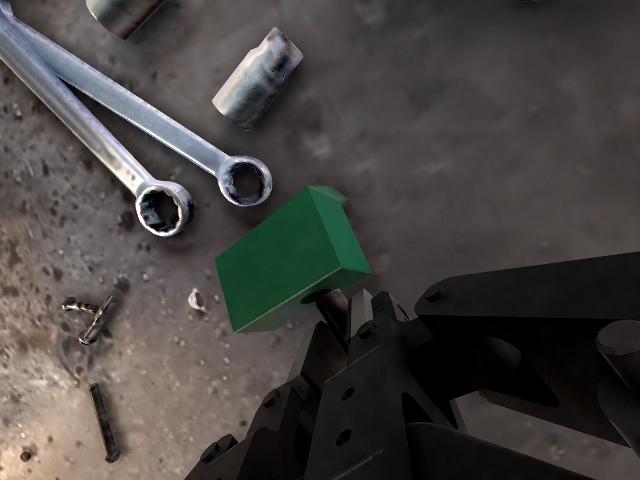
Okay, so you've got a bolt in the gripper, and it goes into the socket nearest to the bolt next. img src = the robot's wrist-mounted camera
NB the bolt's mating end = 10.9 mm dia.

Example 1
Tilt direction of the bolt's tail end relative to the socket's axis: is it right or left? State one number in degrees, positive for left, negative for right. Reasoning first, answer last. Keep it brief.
Leading end at (327, 297)
10 mm back along its center line: (342, 319)
If it were straight, that would be at (337, 322)
The difference has a component of 5.8 px right
At about 2.76 px/mm, that's 5.8 / 2.76 = 2.1 mm
Its tail end leans asin(2.1 / 10) = 12° that way, so its leading end points left
Answer: -12
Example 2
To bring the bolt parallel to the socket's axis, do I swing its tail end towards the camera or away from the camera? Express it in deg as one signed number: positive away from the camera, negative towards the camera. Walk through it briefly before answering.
If it were straight, the bolt would be seen about 75° from end-on
It's seen about 73° from end-on
Its tail end leans 75 - 73 = 2° towards the camera, so its leading end points away from the camera
Answer: 2
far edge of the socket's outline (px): (317, 300)
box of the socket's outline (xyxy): [300, 288, 331, 304]
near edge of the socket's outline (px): (314, 292)
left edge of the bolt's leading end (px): (315, 305)
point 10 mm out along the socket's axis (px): (325, 321)
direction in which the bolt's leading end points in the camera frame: [-0.53, -0.73, 0.43]
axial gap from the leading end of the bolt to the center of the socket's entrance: 1.9 mm
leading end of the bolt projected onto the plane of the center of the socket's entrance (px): (325, 292)
